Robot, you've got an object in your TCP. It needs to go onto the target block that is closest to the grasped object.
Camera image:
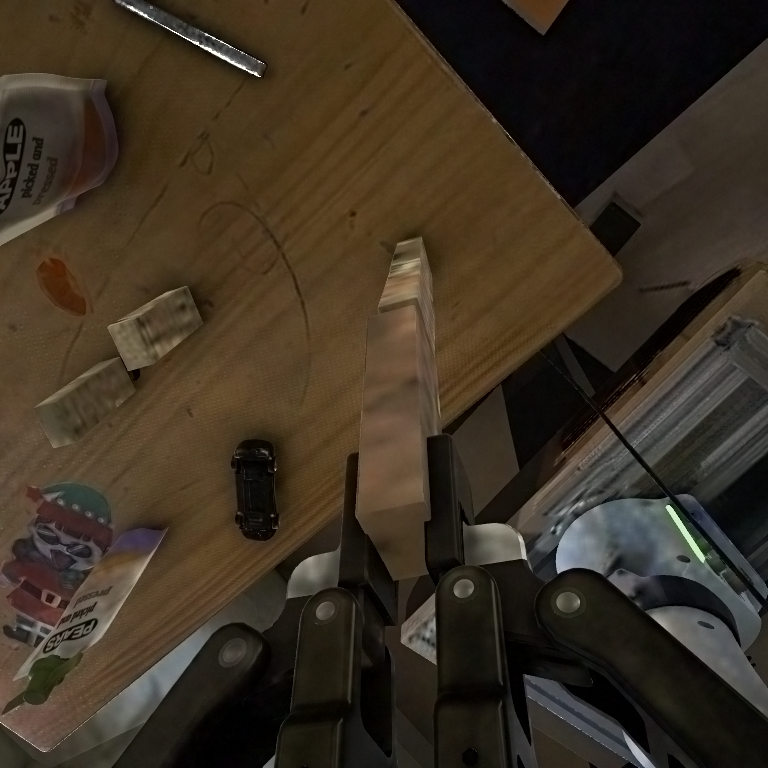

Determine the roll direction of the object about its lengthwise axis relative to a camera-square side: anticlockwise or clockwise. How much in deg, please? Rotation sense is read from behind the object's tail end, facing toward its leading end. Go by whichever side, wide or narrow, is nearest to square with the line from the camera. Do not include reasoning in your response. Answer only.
Anticlockwise, 16°
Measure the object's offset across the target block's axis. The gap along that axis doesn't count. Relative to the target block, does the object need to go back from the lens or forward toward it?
Back from the lens, 8.4 mm.
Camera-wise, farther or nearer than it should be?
Nearer
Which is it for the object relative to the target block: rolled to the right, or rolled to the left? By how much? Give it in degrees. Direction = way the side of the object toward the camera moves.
Left, 1°
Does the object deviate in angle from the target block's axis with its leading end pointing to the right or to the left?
Left
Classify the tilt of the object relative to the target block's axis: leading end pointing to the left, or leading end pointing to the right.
Left
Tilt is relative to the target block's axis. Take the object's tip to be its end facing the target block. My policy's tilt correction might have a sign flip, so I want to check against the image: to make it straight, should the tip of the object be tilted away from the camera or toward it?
The tip should be tilted away from the camera.
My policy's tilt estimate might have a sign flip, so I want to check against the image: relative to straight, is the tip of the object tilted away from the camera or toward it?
The tip is tilted toward the camera.
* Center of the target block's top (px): (406, 334)
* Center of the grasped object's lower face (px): (402, 342)
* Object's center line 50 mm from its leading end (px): (405, 459)
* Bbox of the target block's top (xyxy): [376, 296, 435, 371]
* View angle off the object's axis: 35°
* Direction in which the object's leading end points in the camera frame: [0.01, -0.63, 0.78]
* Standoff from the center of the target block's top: 35.3 mm
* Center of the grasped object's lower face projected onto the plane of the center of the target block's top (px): (407, 312)
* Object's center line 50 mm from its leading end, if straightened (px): (392, 408)
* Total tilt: 17°
